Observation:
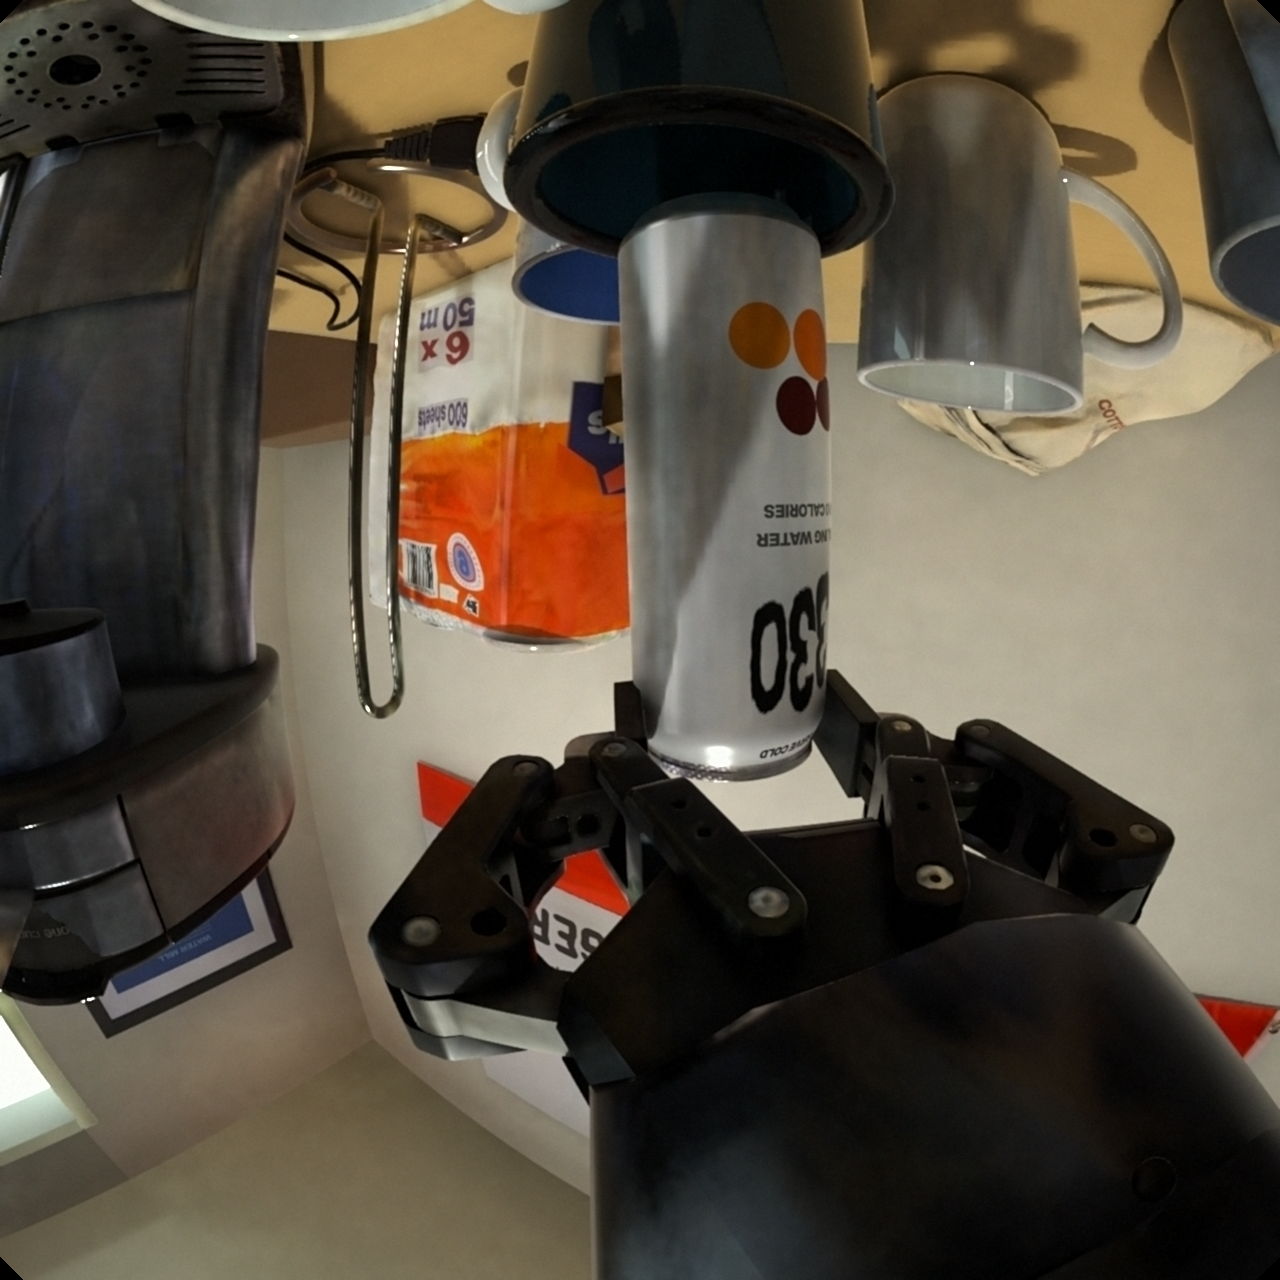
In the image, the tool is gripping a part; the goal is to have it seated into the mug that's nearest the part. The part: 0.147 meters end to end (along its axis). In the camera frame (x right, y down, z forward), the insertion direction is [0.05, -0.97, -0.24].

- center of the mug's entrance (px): (695, 205)
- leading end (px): (717, 227)
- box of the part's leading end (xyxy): [632, 190, 801, 256]
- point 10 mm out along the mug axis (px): (694, 237)
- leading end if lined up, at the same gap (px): (694, 219)
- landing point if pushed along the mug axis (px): (717, 213)
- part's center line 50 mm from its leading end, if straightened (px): (710, 397)

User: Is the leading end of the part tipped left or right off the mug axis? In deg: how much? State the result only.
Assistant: left, 6°

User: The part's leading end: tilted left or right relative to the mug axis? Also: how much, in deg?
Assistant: left, 6°

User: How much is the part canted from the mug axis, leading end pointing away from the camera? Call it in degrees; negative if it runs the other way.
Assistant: 0

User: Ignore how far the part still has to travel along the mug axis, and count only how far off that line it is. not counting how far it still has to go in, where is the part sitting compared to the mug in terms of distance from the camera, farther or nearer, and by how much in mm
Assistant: farther, 4.3 mm
